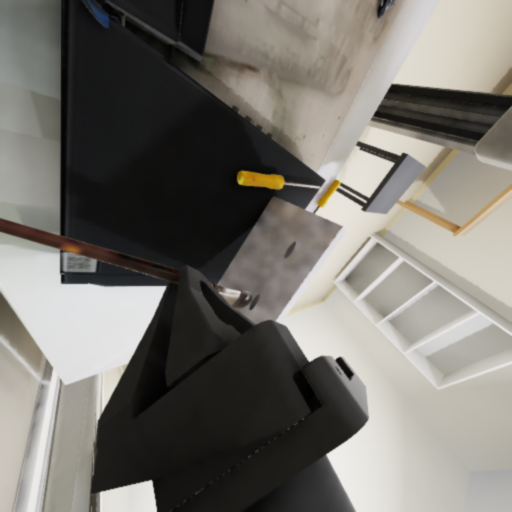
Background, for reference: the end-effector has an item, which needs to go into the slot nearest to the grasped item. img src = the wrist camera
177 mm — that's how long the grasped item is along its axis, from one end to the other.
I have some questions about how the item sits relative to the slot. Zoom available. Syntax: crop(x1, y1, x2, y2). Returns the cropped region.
crop(190, 250, 290, 350)
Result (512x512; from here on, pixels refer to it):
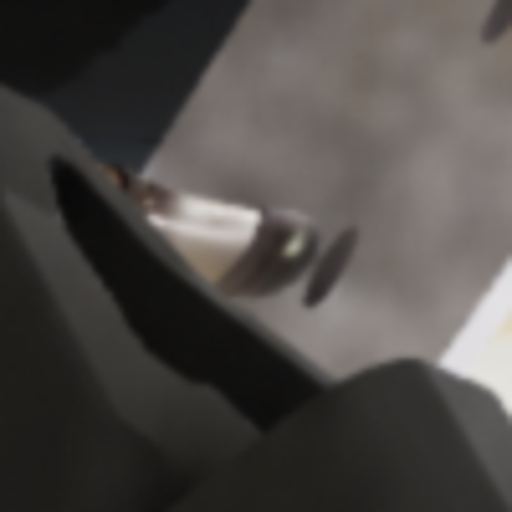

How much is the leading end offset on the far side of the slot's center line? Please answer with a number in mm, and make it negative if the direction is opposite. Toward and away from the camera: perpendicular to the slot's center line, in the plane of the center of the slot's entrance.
-1.9

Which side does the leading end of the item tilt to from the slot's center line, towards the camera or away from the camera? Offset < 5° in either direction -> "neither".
away

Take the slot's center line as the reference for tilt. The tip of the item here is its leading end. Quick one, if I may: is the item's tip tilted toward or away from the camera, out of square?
Away

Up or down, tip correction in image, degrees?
Up 6°

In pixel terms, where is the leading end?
x=307, y=268

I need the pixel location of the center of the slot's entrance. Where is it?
x=330, y=267

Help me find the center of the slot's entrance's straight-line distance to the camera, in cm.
21.5 cm

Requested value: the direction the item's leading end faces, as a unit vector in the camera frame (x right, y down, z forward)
[0.43, 0.37, 0.82]

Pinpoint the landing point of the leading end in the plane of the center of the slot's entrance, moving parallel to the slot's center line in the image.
x=337, y=271
